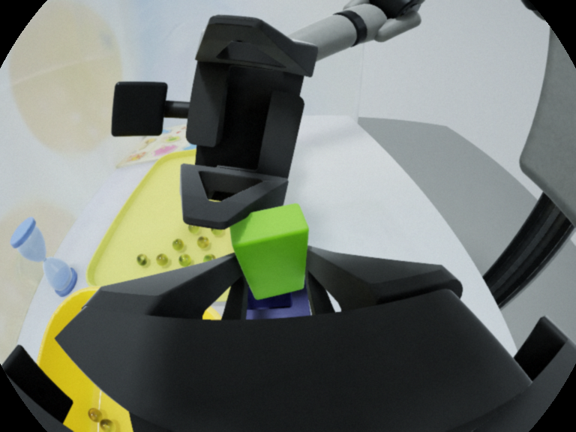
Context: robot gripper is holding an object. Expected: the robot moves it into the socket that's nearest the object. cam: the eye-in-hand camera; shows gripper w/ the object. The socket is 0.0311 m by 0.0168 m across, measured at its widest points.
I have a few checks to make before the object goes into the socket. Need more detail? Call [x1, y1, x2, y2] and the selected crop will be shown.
[170, 180, 370, 380]
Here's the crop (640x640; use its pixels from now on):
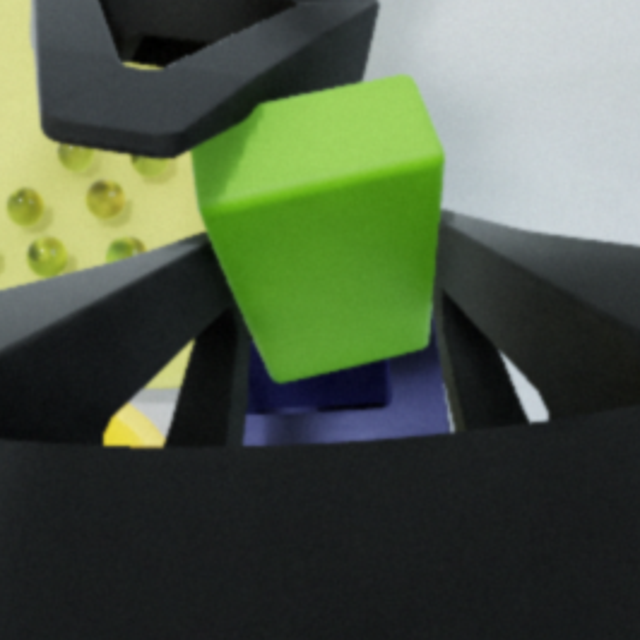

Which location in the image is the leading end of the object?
[343, 333]

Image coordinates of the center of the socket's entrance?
[308, 373]

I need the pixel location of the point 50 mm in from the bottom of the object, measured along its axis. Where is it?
[317, 175]

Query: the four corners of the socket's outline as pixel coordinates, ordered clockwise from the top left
[230, 340], [386, 332], [393, 407], [227, 415]

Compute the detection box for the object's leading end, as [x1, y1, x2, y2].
[259, 281, 430, 387]

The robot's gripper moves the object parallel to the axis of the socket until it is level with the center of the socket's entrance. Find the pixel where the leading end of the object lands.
[346, 358]

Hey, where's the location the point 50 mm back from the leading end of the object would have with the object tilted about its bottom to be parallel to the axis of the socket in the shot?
[322, 138]

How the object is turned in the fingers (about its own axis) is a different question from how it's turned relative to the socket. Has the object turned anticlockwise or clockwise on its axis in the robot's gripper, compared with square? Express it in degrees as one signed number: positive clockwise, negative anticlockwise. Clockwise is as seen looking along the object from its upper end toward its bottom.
-10

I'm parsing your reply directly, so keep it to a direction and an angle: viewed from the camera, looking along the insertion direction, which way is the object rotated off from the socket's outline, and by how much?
counterclockwise 10°

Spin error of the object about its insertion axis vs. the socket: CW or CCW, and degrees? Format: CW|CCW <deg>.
CCW 10

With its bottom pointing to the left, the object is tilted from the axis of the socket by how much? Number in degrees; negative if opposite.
-2

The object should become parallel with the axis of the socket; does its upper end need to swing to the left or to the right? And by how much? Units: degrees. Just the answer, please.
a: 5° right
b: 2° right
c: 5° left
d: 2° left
b

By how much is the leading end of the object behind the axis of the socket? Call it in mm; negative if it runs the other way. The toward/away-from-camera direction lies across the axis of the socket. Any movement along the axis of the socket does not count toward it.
2.2

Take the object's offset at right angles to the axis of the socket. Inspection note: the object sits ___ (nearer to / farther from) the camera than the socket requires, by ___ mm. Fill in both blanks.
Farther from, 2.2 mm

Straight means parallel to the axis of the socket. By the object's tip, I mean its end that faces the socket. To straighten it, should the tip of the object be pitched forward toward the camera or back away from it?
The tip should be pitched forward toward the camera.

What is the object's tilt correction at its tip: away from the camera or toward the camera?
The tip needs 7° toward the camera.
